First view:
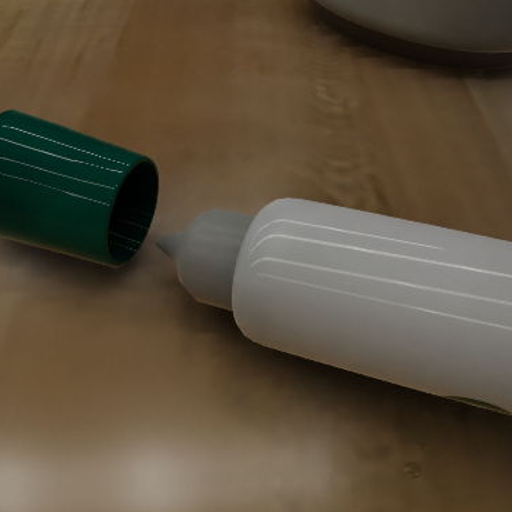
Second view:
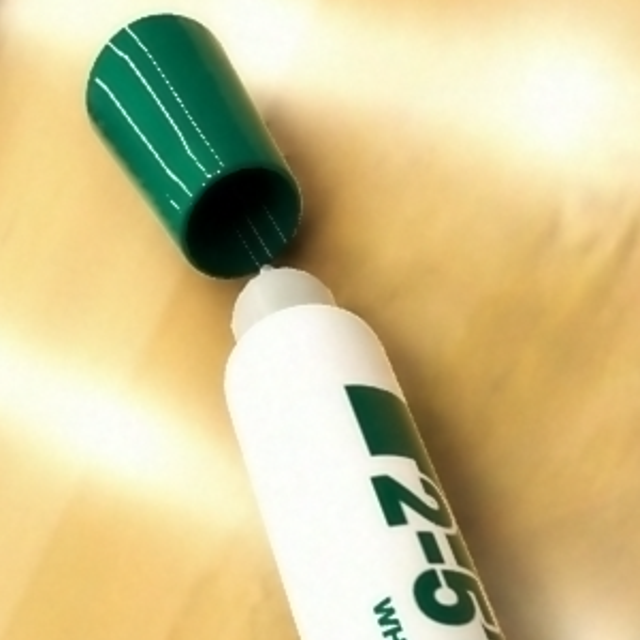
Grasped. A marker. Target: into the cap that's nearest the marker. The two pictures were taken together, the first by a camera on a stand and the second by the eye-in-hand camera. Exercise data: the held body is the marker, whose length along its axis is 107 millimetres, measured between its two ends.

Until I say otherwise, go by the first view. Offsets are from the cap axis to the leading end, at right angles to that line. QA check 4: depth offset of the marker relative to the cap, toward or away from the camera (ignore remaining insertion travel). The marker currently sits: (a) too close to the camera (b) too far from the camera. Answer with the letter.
b

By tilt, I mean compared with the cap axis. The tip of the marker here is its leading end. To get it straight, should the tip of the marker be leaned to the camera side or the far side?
Lean it 12° to the camera side.

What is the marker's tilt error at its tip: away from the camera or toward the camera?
The tip is off by 12° away from the camera.

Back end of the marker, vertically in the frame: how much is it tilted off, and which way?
4°, up

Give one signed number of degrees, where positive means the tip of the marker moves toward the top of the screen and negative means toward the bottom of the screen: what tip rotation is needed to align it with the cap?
4

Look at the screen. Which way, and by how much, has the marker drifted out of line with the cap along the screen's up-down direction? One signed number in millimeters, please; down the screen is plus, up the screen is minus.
+2.7 mm

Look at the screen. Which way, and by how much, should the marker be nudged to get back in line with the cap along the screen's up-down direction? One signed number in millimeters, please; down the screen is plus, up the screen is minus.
-2.7 mm

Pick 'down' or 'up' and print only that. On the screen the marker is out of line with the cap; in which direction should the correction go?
up
